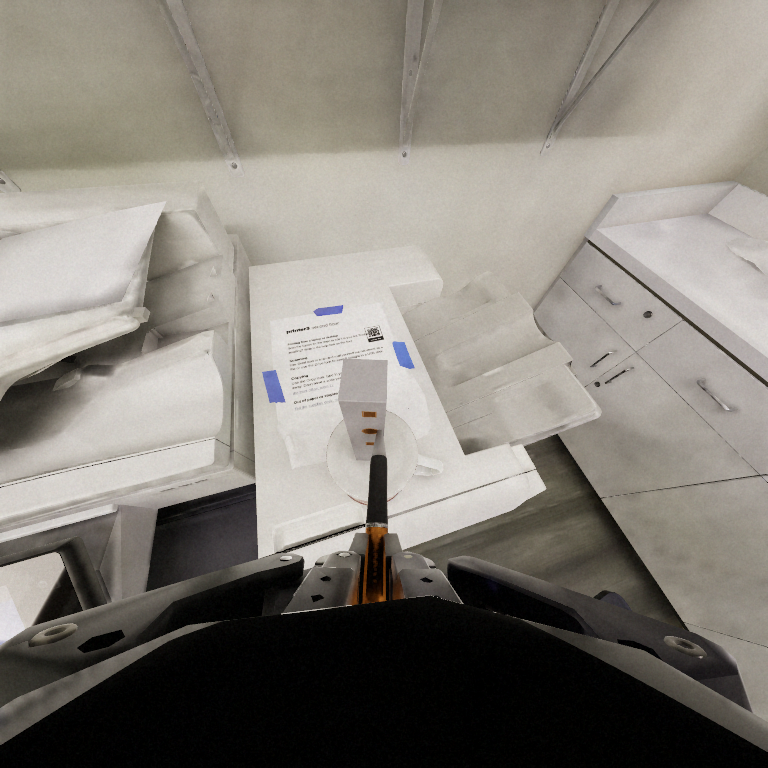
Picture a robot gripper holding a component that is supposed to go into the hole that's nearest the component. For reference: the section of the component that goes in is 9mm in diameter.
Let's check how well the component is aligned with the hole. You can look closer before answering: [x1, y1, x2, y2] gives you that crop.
[340, 400, 440, 500]
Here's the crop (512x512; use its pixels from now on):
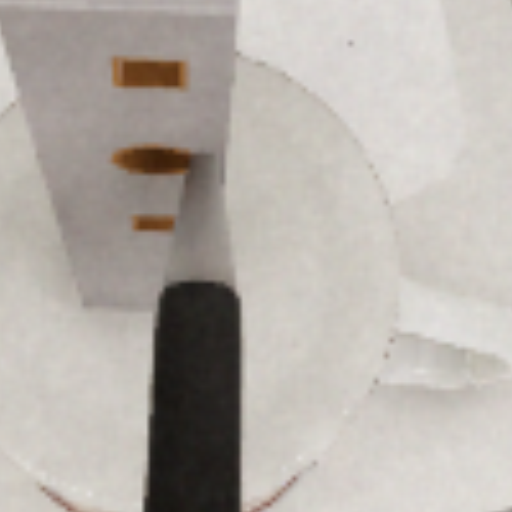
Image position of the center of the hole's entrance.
[155, 160]
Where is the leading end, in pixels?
[203, 157]
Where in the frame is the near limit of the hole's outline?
[155, 148]
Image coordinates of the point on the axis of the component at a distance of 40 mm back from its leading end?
[192, 488]
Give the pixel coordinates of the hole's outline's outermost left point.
[118, 159]
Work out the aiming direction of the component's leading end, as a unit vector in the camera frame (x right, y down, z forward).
[0.02, -0.80, 0.60]
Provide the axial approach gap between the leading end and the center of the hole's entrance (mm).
0.3 mm
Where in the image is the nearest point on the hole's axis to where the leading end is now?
[155, 162]
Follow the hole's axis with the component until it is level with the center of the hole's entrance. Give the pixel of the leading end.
[203, 155]
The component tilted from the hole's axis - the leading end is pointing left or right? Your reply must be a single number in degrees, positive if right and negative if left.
0
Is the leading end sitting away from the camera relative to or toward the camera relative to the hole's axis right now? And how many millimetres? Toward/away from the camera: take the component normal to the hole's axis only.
Toward, 2.9 mm
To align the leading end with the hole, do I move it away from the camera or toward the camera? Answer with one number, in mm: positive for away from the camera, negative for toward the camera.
2.9
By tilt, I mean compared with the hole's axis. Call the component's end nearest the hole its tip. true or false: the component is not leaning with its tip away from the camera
false
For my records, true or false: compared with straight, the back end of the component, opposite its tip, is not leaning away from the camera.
True
